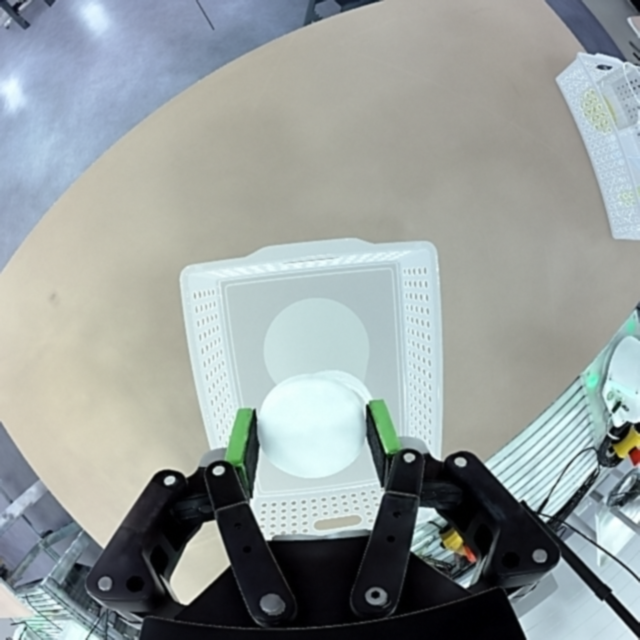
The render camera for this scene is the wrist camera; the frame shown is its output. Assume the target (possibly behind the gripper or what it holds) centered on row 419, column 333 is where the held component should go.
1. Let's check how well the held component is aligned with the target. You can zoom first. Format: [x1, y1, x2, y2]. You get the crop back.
[220, 310, 450, 540]
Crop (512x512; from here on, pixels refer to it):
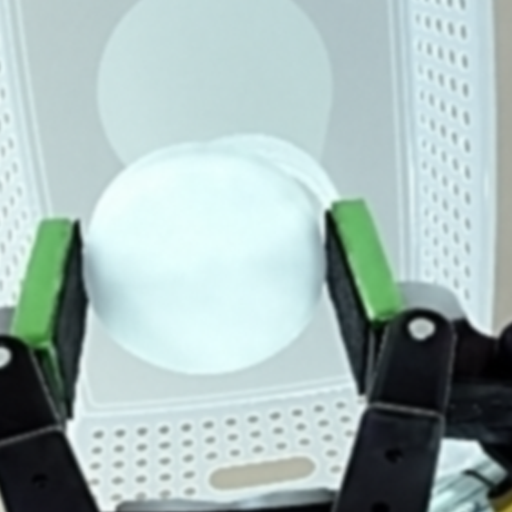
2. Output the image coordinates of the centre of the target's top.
(252,244)
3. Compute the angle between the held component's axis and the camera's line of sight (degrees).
25°
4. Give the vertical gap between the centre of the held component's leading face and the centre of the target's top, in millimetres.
1.1 mm
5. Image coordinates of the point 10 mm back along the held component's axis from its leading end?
(204,269)
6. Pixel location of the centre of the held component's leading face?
(203,249)
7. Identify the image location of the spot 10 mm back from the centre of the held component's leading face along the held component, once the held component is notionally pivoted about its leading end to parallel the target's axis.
(205,269)
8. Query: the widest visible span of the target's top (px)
197 px
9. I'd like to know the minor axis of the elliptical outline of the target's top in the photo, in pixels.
173 px
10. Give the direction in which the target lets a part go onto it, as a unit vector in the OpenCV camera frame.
[-0.06, -0.13, 0.99]
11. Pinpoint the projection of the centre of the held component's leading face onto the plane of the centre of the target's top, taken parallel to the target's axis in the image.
(203,247)
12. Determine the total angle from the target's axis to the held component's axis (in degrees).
1°
